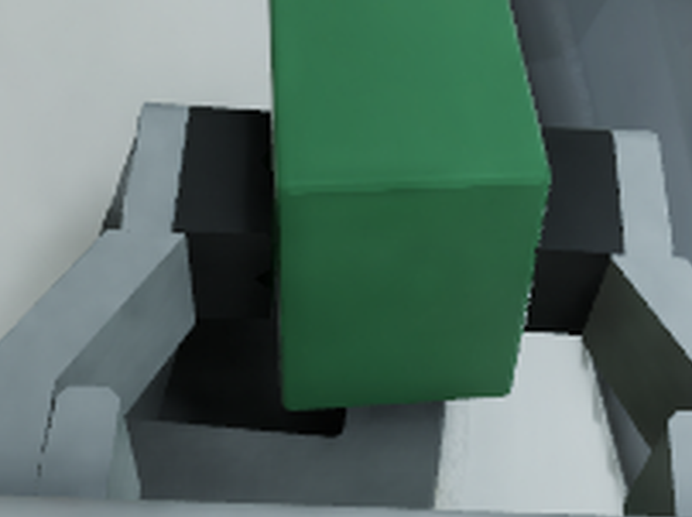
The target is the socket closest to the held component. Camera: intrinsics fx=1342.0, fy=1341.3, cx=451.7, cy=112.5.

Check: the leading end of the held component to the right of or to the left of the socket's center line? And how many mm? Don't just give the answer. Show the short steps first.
Leading end at [383, 275], socket at [255, 289]
Gap along the axis ≈ 3.6 mm
Pushed straight in, it lands at [384, 293]
Its miss has a component of 128.6 px to the right
Scale that way ≈ 8.16 px/mm
Offset = 128.6 / 8.16 = 15.8 mm
Answer: 15.8 mm right
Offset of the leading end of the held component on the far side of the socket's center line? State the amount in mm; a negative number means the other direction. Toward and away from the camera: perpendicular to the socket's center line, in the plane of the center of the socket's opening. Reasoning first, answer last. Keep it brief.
Leading end at [383, 275], socket at [255, 289]
Gap along the axis ≈ 3.6 mm
Pushed straight in, it lands at [384, 293]
Its miss has a component of 15.9 px nearer to the camera
Scale that way ≈ 6.38 px/mm
Offset = 15.9 / 6.38 = 2.5 mm
Answer: -2.5
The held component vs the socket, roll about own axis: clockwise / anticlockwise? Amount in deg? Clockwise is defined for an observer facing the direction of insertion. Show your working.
Across its leading end, its midline runs from [276, 280] to [489, 269]
Matched to the socket, that would run from [277, 262] to [490, 288]
So it's rolled about 12° anticlockwise
Answer: 12 degrees anticlockwise
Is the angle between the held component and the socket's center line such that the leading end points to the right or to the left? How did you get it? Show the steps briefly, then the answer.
Leading end at [383, 275]
30 mm back along its center line: [394, 95]
If it were straight, that would be at [379, 95]
The difference has a component of 14.8 px to the right
At about 9.43 px/mm, that's 14.8 / 9.43 = 1.6 mm
Its back end leans asin(1.6 / 30) = 3° that way, so its leading end points to the left
Answer: left
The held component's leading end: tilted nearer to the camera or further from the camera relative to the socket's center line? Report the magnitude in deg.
0 degrees
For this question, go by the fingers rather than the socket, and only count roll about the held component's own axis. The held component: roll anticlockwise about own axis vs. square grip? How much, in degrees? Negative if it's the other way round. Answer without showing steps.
6
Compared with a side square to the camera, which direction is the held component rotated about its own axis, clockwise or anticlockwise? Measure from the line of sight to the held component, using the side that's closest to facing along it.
anticlockwise
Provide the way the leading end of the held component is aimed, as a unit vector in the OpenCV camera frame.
[-0.07, 0.72, 0.69]
